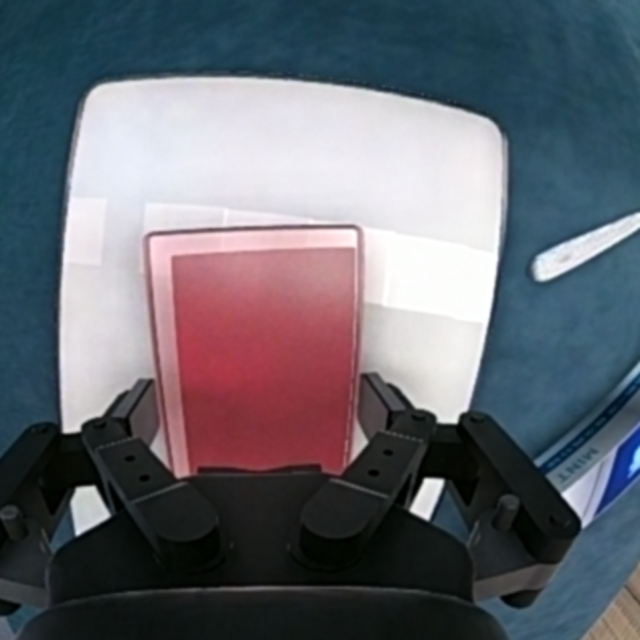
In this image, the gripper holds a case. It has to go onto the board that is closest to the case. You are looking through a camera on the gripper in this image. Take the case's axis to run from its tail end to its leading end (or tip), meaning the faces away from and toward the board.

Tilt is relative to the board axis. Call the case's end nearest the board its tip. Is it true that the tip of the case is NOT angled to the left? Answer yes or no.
no

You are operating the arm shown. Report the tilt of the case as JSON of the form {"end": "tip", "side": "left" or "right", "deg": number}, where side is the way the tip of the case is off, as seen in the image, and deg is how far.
{"end": "tip", "side": "left", "deg": 6}

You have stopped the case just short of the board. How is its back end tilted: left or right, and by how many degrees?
Right, 6°

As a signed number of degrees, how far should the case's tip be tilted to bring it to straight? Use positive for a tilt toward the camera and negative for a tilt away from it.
-2°

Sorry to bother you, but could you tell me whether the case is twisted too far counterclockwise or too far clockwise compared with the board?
Counterclockwise

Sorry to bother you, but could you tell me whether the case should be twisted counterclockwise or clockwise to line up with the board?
Clockwise

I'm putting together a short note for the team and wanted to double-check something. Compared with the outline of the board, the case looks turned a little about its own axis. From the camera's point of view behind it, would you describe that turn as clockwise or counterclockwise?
Counterclockwise
